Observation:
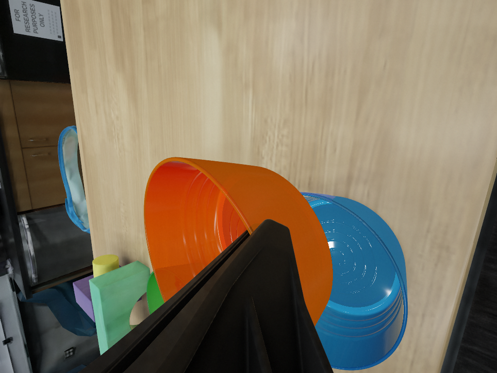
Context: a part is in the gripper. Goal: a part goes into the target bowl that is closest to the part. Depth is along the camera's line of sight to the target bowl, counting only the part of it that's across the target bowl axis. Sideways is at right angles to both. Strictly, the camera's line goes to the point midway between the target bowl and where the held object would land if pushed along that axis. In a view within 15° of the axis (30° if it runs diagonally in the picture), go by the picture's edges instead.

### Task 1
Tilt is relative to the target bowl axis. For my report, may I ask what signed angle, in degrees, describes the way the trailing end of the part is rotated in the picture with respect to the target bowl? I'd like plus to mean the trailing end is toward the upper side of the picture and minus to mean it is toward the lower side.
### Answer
+3°

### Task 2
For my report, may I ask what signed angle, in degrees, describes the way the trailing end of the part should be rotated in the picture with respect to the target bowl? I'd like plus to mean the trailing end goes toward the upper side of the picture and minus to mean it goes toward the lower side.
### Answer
-3°

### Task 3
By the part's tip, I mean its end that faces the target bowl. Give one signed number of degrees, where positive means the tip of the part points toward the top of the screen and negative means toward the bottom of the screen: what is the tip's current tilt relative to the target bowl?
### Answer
-3

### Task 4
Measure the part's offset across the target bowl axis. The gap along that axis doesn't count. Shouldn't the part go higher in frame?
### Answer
No

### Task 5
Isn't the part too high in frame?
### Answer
Yes

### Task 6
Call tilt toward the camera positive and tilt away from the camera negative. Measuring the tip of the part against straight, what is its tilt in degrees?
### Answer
+8°

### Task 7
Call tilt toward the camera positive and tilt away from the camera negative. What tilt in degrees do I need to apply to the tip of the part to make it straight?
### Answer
-8°
